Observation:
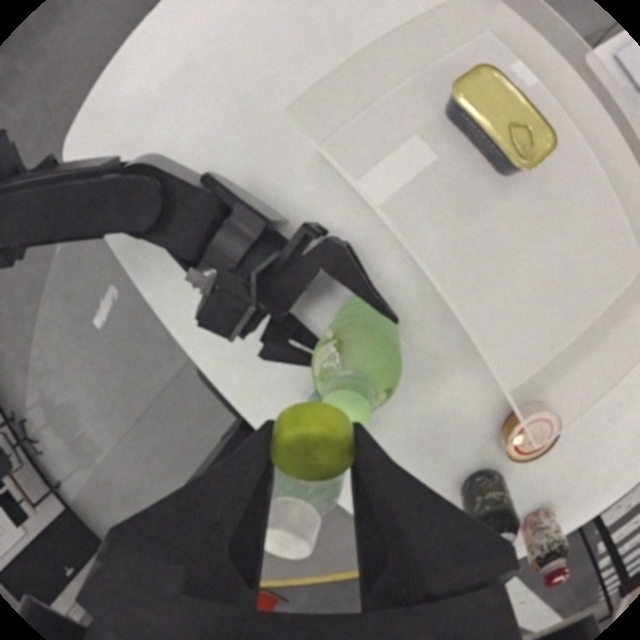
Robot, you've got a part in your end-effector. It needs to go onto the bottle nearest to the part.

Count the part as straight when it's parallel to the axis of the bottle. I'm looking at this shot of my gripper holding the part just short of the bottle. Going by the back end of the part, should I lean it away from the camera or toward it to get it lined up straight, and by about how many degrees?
Toward the camera, 4°
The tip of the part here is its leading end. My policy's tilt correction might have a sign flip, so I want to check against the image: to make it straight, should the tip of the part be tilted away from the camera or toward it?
The tip should be tilted away from the camera.
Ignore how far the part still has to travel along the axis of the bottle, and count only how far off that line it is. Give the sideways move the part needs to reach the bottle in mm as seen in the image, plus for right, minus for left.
+11 mm
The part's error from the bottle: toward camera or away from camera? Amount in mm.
Toward camera, 11 mm.
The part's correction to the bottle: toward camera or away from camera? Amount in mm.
Away from camera, 11 mm.
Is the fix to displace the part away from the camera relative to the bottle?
Yes
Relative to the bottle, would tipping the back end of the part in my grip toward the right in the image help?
No
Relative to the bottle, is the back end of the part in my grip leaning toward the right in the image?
Yes
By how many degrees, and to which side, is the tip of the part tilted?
12° to the left
